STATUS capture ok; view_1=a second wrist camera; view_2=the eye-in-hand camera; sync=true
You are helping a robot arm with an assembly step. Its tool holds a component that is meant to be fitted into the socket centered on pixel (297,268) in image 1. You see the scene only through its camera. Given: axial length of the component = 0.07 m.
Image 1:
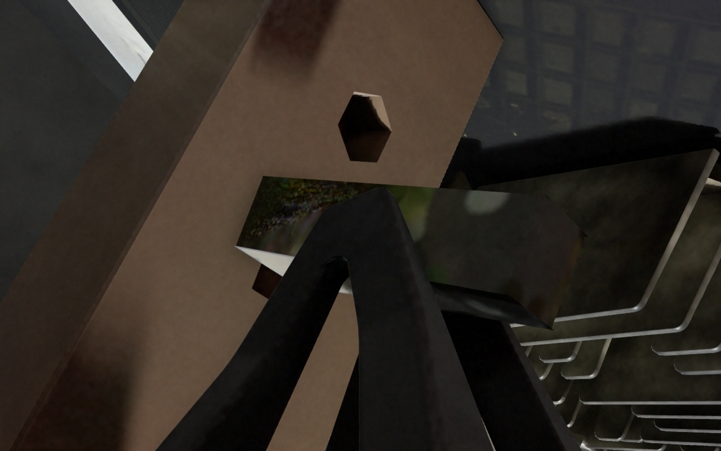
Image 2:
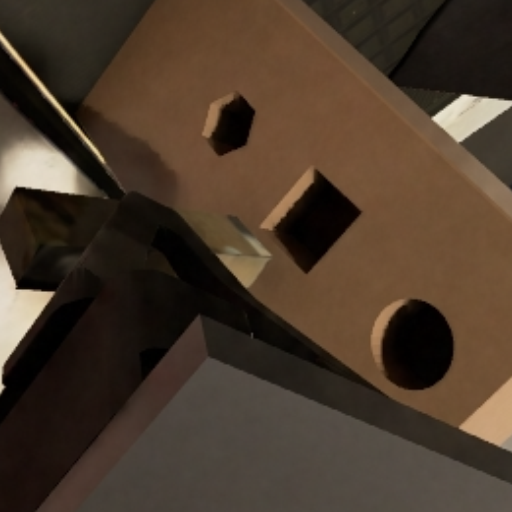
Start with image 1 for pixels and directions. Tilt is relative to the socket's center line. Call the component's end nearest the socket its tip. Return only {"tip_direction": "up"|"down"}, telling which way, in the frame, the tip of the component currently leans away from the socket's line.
{"tip_direction": "down"}

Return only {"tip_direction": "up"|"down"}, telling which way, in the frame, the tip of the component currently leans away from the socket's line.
{"tip_direction": "down"}

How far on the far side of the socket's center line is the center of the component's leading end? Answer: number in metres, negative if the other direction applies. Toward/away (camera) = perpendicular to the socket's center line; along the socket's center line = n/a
-0.018

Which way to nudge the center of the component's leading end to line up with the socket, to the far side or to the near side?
far side

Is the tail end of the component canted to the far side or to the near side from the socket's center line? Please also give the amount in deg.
4 degrees to the near side

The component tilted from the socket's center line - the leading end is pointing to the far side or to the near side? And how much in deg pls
4 degrees to the far side
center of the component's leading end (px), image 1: [277, 231]
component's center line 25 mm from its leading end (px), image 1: [352, 239]
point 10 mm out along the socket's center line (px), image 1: [324, 274]
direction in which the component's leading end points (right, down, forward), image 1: [-0.67, -0.06, 0.74]
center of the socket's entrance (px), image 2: [308, 219]
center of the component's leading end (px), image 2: [236, 262]
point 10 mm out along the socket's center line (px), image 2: [287, 214]
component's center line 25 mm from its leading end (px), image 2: [168, 255]
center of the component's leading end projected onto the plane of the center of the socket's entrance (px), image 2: [260, 266]
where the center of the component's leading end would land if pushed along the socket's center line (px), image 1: [248, 226]

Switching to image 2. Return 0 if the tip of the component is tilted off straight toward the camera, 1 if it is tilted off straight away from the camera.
0
